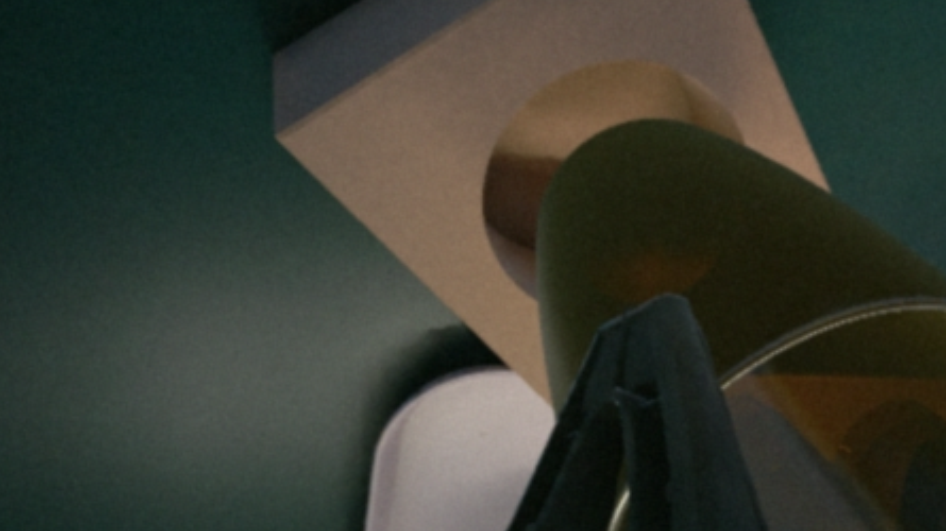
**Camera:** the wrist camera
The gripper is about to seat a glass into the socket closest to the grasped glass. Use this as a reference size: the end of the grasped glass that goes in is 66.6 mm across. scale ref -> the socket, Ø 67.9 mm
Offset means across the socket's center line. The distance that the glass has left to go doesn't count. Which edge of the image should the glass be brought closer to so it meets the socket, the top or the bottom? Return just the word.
top

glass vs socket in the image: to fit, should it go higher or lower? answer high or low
high

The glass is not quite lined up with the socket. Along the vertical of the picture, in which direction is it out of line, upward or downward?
Downward

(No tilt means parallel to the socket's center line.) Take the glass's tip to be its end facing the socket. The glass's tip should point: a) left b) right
a

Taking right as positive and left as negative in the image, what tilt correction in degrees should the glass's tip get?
-3°

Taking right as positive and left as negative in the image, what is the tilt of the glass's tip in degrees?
3°

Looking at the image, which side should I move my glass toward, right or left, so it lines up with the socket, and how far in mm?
Left, 2.2 mm

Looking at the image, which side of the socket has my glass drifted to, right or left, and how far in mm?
Right, 2.2 mm

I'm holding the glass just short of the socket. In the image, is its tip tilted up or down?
Up

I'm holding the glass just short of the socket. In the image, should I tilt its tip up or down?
Down

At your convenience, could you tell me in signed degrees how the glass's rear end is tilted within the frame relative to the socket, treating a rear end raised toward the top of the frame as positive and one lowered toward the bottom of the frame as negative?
-3°
